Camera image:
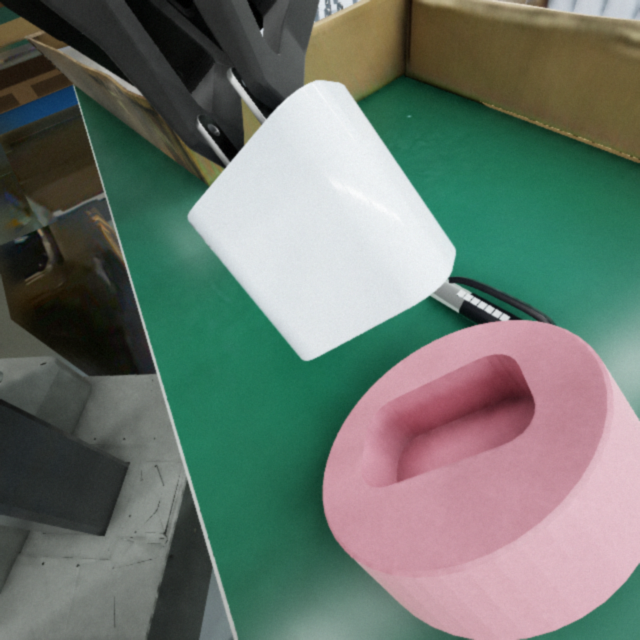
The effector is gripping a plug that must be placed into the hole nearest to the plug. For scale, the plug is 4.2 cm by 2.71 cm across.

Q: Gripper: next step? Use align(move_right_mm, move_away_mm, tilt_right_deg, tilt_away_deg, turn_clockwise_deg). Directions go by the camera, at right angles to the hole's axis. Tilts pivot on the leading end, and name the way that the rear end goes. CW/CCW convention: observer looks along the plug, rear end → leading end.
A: align(-5.5, 0.7, -2, -4, -9)

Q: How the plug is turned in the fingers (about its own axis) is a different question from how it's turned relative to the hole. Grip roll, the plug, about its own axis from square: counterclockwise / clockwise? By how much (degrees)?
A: clockwise, 8 degrees

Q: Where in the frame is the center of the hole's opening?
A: (436, 417)

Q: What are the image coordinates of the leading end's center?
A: (376, 308)

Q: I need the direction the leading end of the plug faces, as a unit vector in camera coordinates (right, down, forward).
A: [0.61, 0.77, 0.17]

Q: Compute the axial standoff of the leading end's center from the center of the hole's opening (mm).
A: 34.2 mm

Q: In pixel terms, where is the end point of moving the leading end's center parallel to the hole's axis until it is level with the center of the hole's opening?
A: (454, 406)

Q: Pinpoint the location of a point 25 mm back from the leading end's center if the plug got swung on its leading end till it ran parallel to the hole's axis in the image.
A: (309, 224)
